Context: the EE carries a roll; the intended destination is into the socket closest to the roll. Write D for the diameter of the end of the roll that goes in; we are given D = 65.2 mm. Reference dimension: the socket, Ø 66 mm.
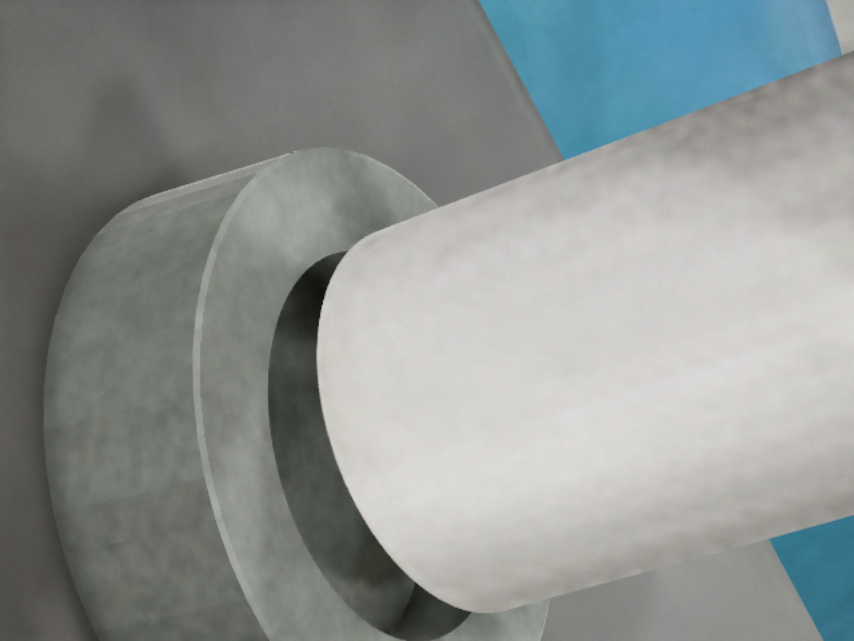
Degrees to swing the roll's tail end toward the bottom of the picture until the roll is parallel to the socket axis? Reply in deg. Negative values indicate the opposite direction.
4
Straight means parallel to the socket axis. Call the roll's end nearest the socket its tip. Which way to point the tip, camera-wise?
Toward the camera.
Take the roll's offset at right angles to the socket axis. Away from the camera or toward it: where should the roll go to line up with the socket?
Away from it
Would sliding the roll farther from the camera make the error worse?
No
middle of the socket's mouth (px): [389, 444]
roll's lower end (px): [442, 420]
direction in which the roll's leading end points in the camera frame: [-0.78, 0.28, 0.56]
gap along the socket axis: 13.3 mm
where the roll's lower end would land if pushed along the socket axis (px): [377, 436]
